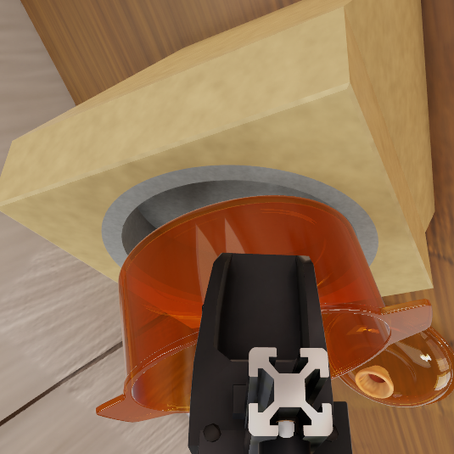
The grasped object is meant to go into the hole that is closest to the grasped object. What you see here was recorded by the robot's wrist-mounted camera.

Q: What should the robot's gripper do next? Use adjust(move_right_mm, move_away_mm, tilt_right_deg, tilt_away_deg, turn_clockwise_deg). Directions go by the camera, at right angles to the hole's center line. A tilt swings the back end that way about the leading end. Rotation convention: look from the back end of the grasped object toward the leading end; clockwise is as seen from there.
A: adjust(0.7, 12.2, -15, 1, 0)
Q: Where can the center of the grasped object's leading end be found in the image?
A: [238, 263]
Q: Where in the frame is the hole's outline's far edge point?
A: [238, 301]
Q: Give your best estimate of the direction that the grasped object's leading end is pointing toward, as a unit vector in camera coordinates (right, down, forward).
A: [-0.24, -0.87, 0.44]
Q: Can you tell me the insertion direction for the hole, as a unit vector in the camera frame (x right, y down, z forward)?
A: [0.02, -0.89, 0.46]
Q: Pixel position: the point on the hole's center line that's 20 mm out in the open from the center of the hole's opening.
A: [238, 301]
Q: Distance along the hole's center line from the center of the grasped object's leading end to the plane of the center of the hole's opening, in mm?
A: 11.2 mm
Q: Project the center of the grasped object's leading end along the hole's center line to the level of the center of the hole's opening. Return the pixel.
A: [240, 235]
